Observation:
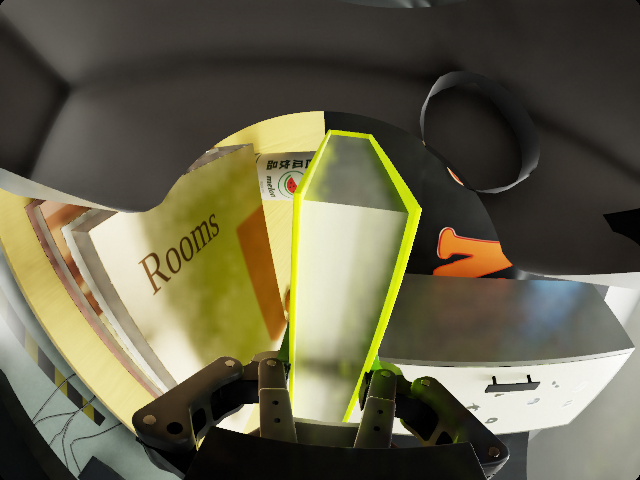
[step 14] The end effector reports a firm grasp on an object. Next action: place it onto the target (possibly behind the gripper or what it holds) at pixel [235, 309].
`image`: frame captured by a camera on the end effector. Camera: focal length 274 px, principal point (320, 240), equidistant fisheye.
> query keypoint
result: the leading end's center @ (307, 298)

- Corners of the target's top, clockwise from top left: (87, 231), (253, 142), (288, 331), (235, 447)
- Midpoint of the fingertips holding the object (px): (328, 343)
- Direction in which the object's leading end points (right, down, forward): [-0.99, -0.12, 0.04]
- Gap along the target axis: 59 mm
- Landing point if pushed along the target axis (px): (243, 289)
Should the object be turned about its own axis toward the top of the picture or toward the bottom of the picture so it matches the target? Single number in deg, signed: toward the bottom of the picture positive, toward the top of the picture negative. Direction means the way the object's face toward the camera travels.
1
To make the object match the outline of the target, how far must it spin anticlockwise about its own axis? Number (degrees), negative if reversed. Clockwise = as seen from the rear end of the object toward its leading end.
1
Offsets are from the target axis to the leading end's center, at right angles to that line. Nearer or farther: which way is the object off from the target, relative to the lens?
Farther
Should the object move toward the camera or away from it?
toward
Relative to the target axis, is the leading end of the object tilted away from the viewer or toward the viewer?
Toward
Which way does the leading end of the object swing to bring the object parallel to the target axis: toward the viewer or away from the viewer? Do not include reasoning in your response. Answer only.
Away
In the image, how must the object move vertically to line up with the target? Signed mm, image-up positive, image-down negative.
-19 mm
